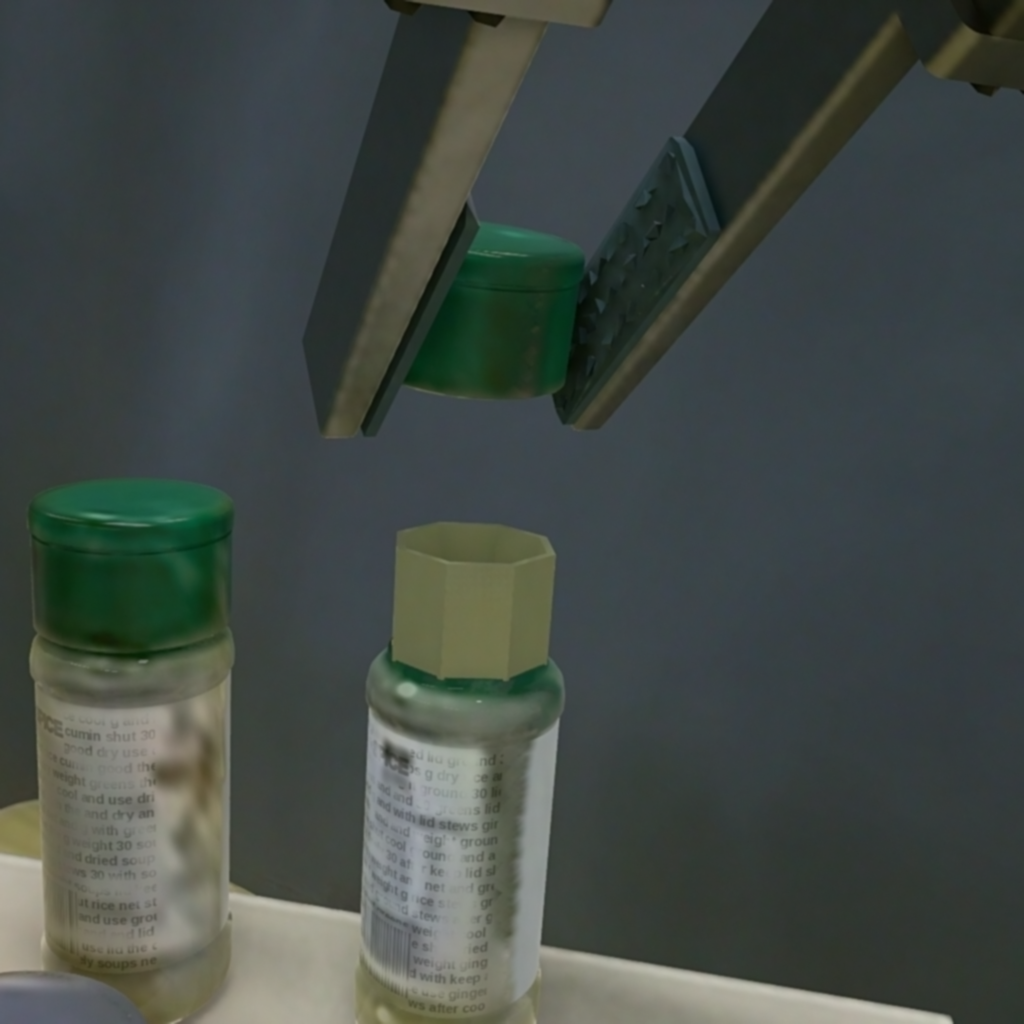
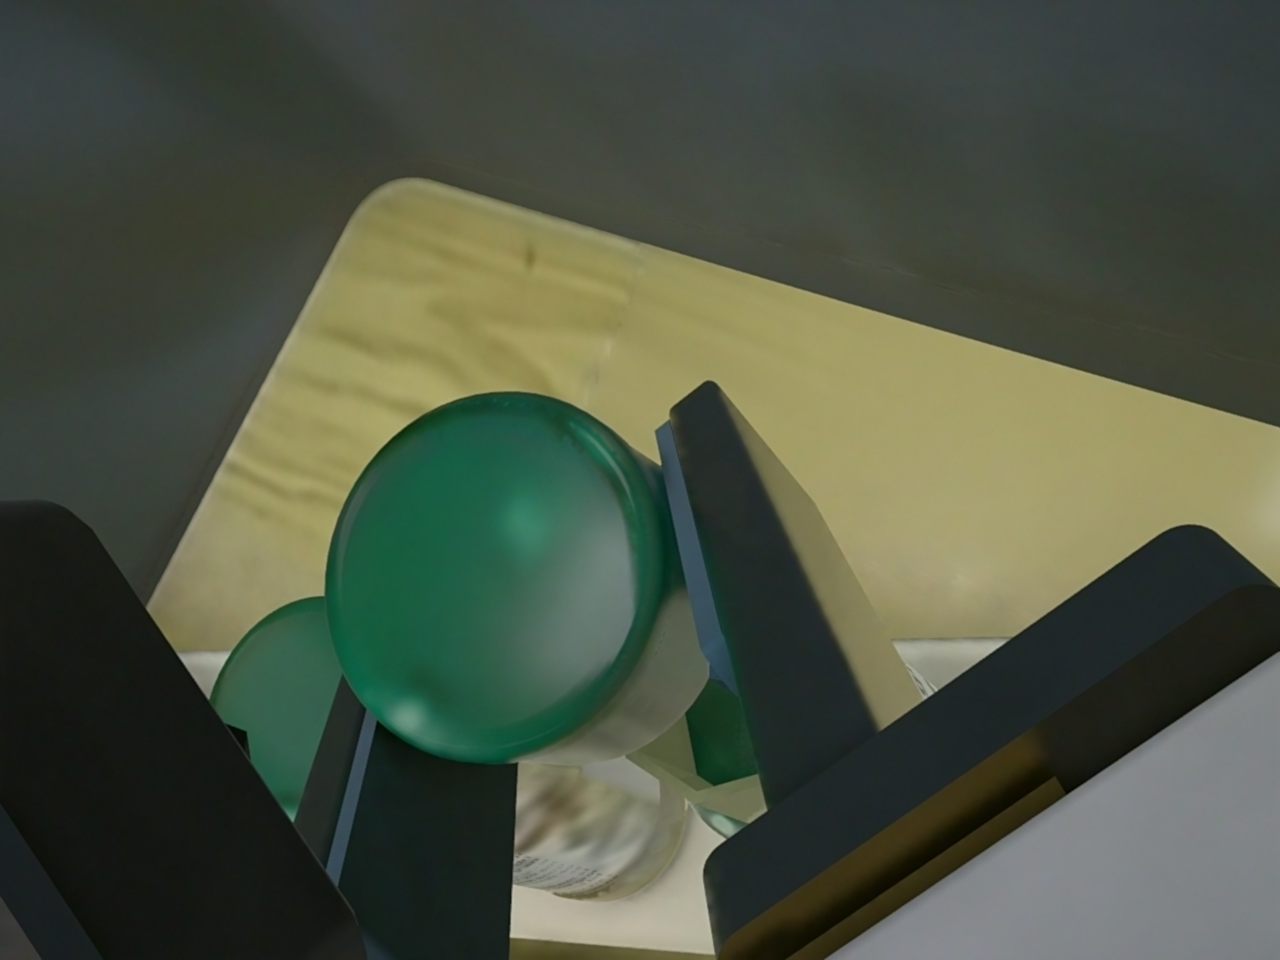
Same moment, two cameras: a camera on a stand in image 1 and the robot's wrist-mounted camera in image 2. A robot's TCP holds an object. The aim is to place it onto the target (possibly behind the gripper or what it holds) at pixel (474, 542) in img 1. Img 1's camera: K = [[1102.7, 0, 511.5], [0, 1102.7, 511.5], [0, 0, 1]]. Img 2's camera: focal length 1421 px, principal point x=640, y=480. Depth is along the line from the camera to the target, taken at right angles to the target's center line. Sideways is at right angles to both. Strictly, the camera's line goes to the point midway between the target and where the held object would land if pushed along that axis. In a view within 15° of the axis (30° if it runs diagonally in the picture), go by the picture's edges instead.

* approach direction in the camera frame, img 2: [0.43, 0.33, 0.84]
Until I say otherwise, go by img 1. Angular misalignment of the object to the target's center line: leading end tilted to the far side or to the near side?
far side
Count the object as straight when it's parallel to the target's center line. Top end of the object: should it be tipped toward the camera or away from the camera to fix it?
away
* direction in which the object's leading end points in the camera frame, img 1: [-0.13, 0.92, 0.37]
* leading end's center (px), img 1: x=464, y=371
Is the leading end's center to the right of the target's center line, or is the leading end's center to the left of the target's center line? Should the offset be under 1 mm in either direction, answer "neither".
left
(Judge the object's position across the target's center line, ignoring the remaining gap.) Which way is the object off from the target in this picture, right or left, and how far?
Left, 3 mm
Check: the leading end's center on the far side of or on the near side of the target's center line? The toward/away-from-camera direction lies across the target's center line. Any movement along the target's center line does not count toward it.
far side
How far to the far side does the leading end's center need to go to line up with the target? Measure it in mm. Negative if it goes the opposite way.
-4
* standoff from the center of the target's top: 29 mm
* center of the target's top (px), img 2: x=715, y=685
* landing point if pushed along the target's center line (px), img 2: x=686, y=662
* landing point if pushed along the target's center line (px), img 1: x=455, y=535
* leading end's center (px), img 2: x=577, y=602
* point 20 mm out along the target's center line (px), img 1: x=481, y=429
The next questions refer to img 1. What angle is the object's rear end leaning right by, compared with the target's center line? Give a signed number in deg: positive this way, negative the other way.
3.6
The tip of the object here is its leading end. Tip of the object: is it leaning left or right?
Left.
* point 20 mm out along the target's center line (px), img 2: x=645, y=647
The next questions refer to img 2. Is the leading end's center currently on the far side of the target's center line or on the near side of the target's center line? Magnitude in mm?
far side, 5 mm
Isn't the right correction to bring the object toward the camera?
Yes
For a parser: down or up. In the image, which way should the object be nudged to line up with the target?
down
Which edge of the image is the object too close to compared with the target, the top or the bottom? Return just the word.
top
